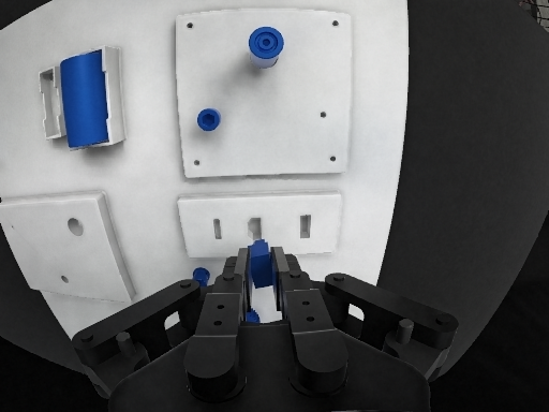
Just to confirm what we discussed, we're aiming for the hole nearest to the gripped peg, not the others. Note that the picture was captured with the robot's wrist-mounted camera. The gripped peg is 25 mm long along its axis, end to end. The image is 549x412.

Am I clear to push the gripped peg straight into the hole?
Not yet. Swing the gripped peg's back end 6.8° to the far side, pivoting on its leading end. Shift the gripped peg 4 mm left and 2 mm to the near side. Then push it straight in.
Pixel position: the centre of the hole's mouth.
[254, 229]
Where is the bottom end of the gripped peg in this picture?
[260, 251]
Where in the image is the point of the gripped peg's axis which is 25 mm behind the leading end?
[261, 271]
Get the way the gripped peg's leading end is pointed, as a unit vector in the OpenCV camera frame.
[-0.07, -0.30, 0.95]
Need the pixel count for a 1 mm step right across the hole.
1.4
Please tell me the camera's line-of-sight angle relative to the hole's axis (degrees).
29.3°
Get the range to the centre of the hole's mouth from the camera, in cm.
19.0 cm
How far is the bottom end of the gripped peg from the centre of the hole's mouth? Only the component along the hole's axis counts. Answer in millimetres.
25 mm
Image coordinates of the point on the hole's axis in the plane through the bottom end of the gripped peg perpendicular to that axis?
[253, 248]
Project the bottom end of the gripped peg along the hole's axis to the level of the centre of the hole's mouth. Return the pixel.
[260, 232]
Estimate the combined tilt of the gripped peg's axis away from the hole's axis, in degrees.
6.8°
